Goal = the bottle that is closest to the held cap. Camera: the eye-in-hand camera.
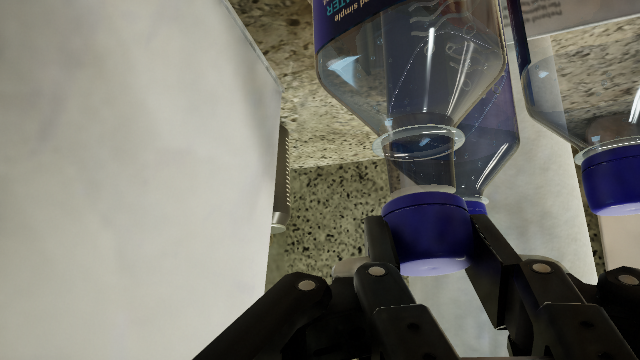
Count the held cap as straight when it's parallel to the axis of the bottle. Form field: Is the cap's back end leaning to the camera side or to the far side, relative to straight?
The back end leans 7° to the camera side.
